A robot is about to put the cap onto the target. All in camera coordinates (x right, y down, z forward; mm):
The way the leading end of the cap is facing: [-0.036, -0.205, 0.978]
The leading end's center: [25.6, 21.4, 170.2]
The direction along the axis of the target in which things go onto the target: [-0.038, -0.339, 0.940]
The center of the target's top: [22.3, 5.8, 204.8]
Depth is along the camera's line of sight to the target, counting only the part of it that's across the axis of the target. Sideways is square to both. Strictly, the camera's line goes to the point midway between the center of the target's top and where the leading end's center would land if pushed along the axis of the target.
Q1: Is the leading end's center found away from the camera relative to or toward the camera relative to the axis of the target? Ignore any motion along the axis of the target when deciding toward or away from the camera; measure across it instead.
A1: away
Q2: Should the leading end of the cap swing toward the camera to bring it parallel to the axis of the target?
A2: yes
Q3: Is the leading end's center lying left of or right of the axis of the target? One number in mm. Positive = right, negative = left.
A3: 0.6
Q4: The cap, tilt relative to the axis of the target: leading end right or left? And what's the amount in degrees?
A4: left, 2.9°
